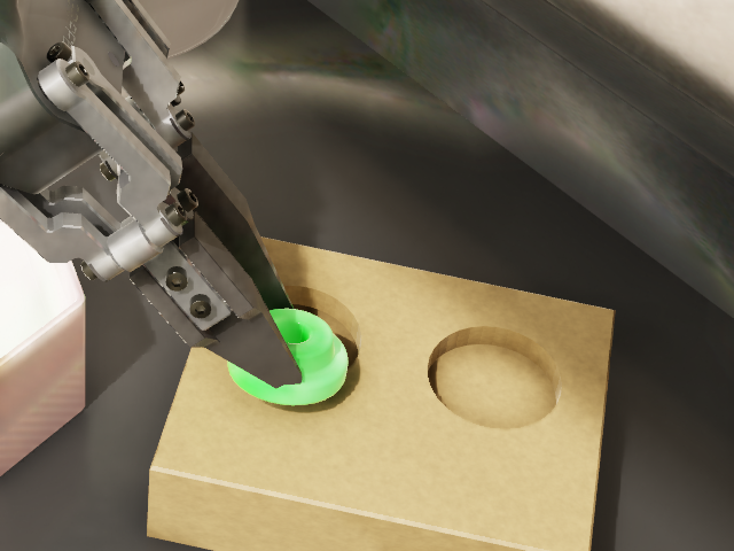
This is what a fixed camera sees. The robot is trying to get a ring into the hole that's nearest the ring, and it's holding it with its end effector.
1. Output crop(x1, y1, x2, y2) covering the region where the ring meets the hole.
crop(120, 200, 430, 510)
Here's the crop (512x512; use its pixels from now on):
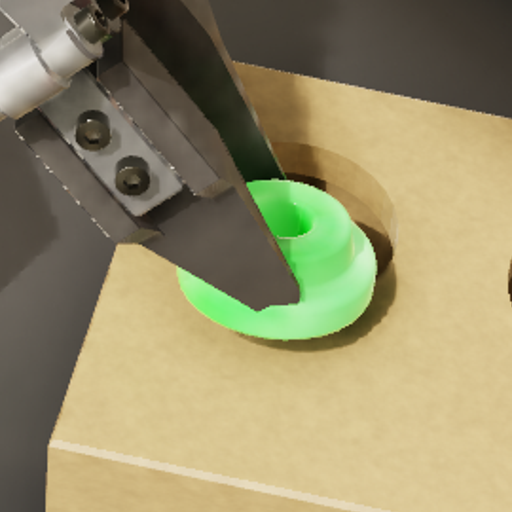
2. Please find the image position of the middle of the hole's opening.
(288, 222)
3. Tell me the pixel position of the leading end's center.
(274, 281)
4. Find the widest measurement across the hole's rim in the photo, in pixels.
224 px
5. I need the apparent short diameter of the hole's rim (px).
163 px
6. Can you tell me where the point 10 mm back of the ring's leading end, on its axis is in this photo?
(281, 232)
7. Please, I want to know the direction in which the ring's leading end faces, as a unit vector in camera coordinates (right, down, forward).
[-0.14, 0.83, 0.54]
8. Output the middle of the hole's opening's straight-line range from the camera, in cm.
49.8 cm
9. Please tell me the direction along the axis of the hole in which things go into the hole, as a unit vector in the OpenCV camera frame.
[-0.11, 0.70, 0.71]
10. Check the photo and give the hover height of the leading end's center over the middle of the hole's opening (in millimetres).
5.4 mm
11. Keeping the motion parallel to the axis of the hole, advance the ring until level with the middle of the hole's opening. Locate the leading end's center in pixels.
(272, 302)
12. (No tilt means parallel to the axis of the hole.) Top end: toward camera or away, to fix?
toward
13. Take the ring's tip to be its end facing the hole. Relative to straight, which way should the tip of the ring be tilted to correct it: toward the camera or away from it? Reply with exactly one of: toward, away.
away
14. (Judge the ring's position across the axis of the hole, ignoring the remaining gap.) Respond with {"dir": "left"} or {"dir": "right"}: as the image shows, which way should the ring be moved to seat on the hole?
{"dir": "right"}
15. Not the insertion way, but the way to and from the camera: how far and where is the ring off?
18.6 mm too close to the camera
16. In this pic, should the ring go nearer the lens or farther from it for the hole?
Farther
